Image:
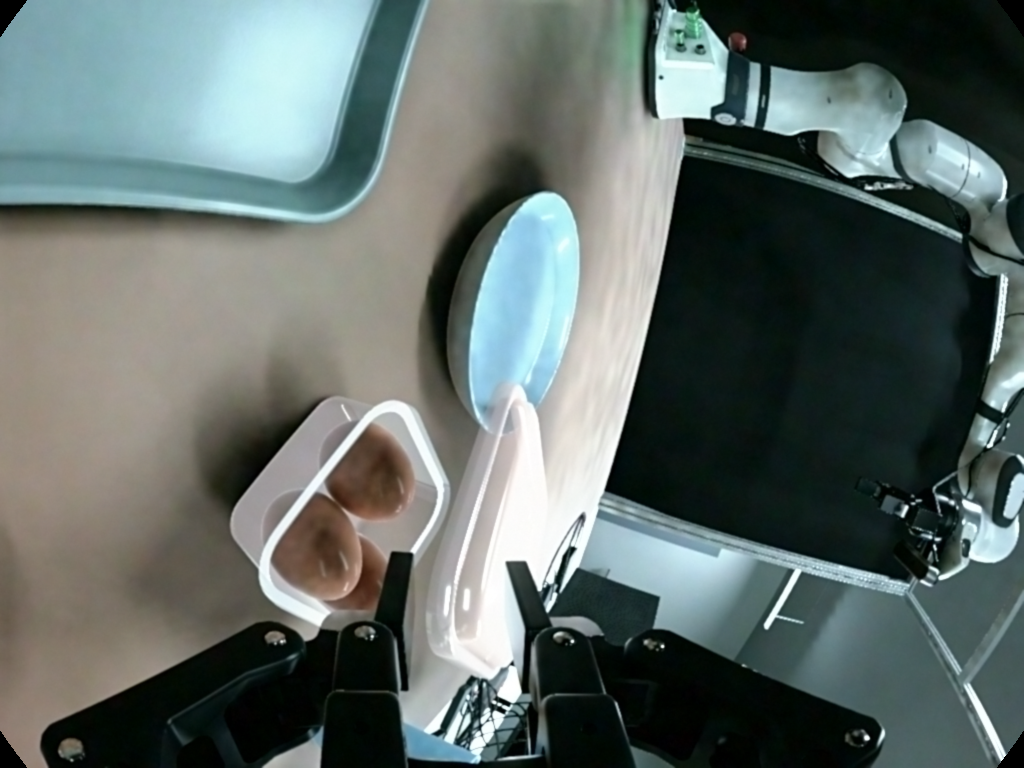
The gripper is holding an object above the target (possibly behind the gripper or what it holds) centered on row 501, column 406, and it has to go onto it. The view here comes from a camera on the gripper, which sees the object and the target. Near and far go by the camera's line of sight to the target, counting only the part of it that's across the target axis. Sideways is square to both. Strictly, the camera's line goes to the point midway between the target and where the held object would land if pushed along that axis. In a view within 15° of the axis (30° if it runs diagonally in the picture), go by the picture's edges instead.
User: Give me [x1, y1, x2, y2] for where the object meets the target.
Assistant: [310, 280, 770, 740]
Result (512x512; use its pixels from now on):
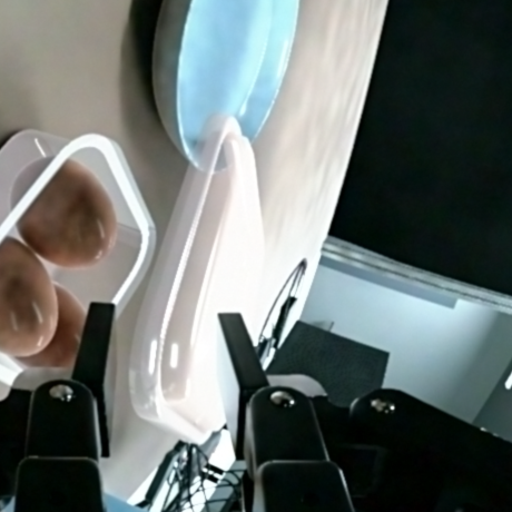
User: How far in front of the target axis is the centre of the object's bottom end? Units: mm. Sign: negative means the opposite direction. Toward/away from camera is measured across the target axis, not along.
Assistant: -2.1
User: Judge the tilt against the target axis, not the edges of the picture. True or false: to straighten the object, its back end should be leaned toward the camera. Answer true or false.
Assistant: true
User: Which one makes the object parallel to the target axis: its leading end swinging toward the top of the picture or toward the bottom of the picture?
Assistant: up
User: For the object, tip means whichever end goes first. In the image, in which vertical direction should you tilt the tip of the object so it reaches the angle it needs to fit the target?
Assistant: Up
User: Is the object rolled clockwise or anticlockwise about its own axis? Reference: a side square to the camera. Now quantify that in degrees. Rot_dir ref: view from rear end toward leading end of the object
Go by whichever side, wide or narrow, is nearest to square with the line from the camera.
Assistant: clockwise, 22°
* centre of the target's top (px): x=107, y=246
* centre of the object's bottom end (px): x=204, y=293
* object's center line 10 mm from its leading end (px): x=232, y=297
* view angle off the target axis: 61°
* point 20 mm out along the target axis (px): x=150, y=268
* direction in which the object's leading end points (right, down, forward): [-0.97, -0.07, 0.24]
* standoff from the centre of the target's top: 41.5 mm
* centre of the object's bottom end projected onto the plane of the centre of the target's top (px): x=109, y=248
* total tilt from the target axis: 15°
